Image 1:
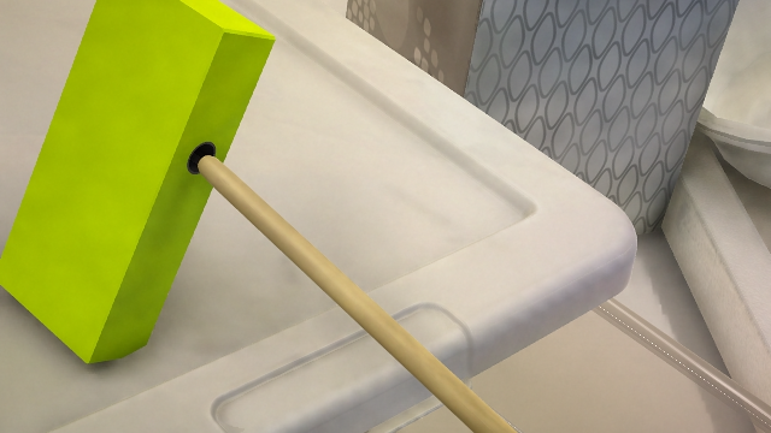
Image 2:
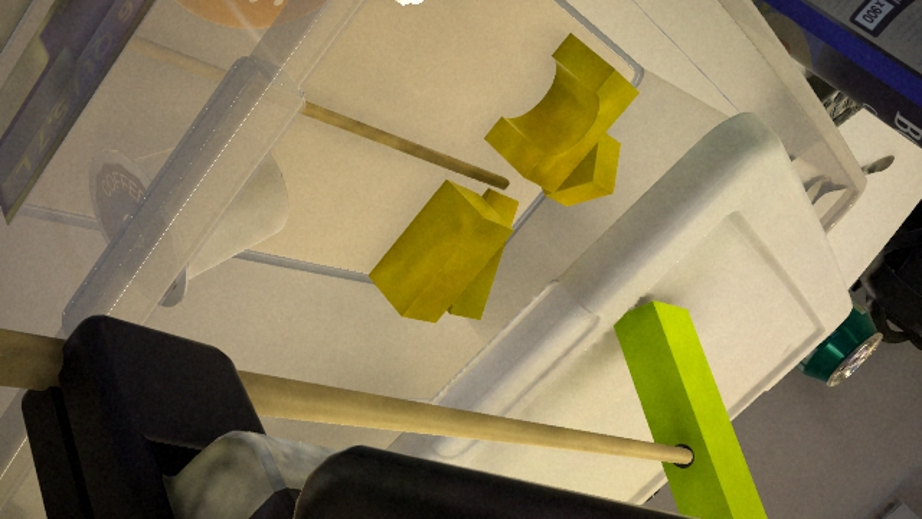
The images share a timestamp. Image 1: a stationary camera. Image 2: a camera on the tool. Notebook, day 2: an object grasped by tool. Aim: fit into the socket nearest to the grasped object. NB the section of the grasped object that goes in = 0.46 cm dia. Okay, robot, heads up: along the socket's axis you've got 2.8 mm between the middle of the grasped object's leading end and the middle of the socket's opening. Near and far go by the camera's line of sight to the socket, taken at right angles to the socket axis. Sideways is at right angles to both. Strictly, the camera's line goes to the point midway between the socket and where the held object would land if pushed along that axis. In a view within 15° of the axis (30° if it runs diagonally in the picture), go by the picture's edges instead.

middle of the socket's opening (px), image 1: (201, 158)
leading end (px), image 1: (204, 162)
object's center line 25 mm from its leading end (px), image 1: (289, 241)
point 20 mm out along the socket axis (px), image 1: (272, 210)
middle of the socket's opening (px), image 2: (682, 456)
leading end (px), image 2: (687, 456)
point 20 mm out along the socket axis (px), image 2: (658, 459)
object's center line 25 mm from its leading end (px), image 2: (654, 451)
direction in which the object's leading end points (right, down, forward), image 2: [0.56, 0.23, 0.80]
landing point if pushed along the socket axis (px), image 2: (690, 455)
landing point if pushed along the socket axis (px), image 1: (194, 155)
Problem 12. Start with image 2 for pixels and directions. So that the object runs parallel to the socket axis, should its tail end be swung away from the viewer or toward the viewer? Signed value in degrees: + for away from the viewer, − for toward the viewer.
-0.4
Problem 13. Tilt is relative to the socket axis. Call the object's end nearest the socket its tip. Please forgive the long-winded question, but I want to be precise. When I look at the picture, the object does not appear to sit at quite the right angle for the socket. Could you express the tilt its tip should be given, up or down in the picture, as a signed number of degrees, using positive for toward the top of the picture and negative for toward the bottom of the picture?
+5.8°
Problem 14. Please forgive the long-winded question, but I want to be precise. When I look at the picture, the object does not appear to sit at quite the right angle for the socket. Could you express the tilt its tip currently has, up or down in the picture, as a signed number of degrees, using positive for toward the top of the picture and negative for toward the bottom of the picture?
-5.8°
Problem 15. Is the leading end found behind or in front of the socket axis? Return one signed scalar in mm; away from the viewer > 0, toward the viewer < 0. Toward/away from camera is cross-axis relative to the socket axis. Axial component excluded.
-2
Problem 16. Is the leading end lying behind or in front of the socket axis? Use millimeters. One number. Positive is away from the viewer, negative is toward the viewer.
-2
